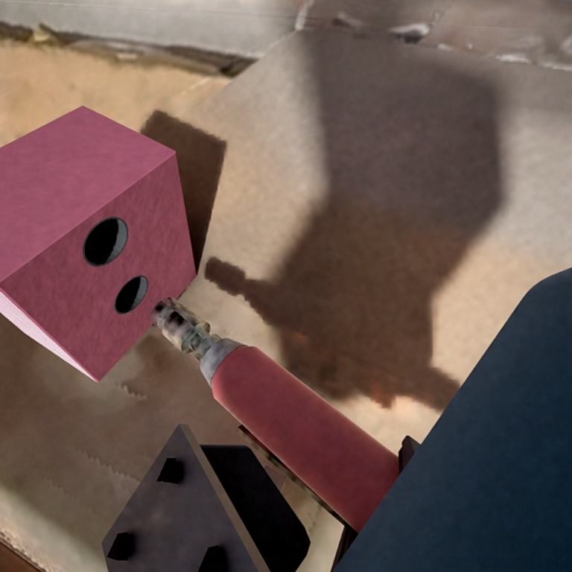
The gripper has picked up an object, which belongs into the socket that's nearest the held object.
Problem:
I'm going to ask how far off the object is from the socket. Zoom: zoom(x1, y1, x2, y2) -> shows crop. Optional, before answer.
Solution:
zoom(60, 190, 300, 430)
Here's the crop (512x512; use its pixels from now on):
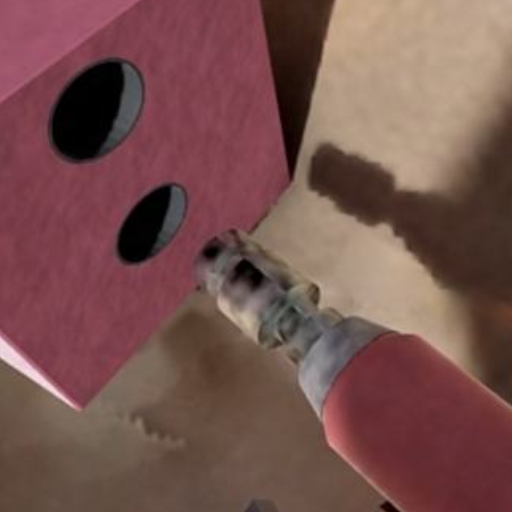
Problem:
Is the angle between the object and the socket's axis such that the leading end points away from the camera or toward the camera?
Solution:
Away
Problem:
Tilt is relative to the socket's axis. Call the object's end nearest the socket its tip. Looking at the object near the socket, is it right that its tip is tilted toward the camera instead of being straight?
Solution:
No
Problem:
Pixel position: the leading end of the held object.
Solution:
(218, 254)
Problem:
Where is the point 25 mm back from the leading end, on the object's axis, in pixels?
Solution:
(293, 318)
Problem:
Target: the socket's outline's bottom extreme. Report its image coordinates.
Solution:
(126, 261)
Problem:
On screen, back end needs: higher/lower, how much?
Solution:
Higher, 8°
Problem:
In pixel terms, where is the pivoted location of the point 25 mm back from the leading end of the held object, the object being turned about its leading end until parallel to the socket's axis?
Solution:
(310, 309)
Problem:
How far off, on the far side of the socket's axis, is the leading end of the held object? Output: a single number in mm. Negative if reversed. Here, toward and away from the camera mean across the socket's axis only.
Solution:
+0.5
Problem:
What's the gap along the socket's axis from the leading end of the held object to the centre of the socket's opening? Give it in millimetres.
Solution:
17.2 mm
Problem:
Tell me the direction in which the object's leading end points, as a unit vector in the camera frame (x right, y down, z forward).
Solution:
[-0.77, -0.51, 0.38]
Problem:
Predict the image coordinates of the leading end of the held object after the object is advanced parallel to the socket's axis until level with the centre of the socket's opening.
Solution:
(158, 218)
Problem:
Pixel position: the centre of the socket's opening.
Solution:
(153, 224)
